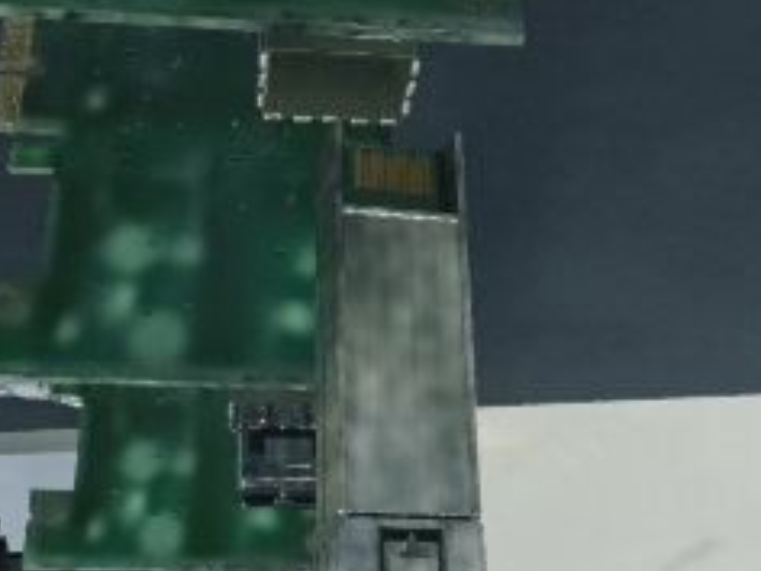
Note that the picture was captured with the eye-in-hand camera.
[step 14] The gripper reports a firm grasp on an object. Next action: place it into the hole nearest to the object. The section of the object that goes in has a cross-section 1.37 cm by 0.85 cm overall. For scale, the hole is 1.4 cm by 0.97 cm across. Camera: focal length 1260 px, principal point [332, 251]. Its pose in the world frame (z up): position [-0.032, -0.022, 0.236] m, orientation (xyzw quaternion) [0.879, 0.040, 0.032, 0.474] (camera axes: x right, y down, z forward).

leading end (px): [387, 138]
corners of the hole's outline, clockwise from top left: [269, 49], [414, 57], [399, 121], [263, 114]
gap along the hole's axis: 1.3 mm
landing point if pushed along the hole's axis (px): [386, 128]
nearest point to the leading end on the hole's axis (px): [336, 96]

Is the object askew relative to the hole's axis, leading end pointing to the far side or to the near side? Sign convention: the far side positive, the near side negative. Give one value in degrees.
-11

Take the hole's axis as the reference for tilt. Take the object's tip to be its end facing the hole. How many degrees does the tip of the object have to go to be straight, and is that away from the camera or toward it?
11°, away from the camera

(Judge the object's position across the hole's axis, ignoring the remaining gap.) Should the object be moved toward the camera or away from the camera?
toward the camera

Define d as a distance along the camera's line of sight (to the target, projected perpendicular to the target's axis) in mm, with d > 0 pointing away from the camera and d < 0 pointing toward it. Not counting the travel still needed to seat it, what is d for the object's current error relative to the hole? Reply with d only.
7.0

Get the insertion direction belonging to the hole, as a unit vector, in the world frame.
[0.00, 0.00, -1.00]

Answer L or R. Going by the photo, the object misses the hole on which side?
R

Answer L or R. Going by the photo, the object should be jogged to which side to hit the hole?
L

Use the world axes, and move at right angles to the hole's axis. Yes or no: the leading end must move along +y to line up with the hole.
yes

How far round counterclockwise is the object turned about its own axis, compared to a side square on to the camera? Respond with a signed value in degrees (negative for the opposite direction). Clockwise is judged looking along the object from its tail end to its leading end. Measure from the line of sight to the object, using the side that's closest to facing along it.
-17

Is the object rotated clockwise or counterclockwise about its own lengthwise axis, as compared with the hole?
clockwise
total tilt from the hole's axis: 11 degrees
